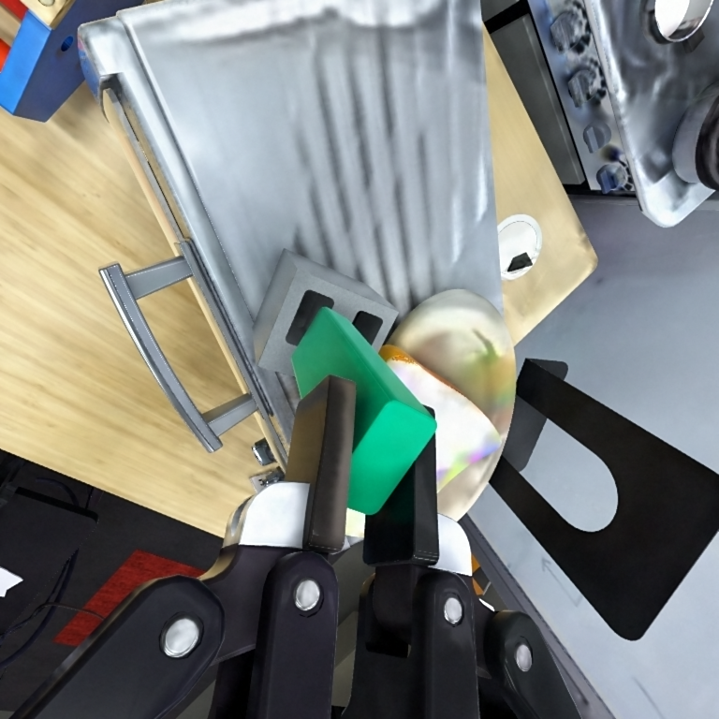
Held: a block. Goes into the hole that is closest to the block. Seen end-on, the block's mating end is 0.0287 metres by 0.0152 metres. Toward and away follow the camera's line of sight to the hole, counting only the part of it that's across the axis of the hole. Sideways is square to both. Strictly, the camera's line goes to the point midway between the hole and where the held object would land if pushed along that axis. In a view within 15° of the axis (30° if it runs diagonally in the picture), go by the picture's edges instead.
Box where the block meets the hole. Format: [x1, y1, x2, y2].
[160, 180, 500, 520]
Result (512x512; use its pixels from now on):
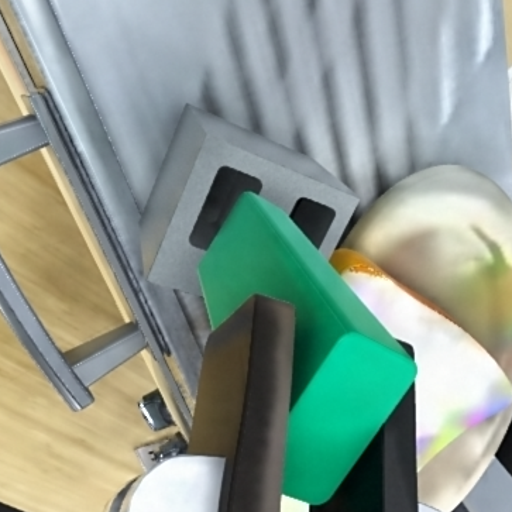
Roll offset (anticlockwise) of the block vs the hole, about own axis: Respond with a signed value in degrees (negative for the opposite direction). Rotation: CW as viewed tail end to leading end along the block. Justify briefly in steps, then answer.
Across its leading end, its midline runs from (216, 283) to (267, 200)
Matched to the hole, that would run from (222, 285) to (260, 197)
So it's rolled about 8° clockwise
Answer: -8
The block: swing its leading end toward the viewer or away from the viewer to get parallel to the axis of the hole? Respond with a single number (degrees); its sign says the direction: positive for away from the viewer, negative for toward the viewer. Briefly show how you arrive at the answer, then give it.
Leading end at (241, 242)
50 mm back along its center line: (278, 314)
If it were straight, that would be at (286, 329)
The difference has a component of 17.3 px toward the viewer
At about 3.87 px/mm, that's 17.3 / 3.87 = 4.5 mm
Its tail end leans asin(4.5 / 50) = 5° that way, so its leading end points away from the viewer
Answer: -5
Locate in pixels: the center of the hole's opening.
(225, 212)
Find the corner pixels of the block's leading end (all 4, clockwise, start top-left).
(244, 187), (288, 213), (238, 293), (193, 271)
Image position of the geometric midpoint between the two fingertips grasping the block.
(307, 339)
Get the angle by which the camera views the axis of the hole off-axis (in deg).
22°
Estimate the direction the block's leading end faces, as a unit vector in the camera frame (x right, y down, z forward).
[-0.25, -0.35, 0.90]
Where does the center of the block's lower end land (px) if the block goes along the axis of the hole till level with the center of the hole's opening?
(226, 212)
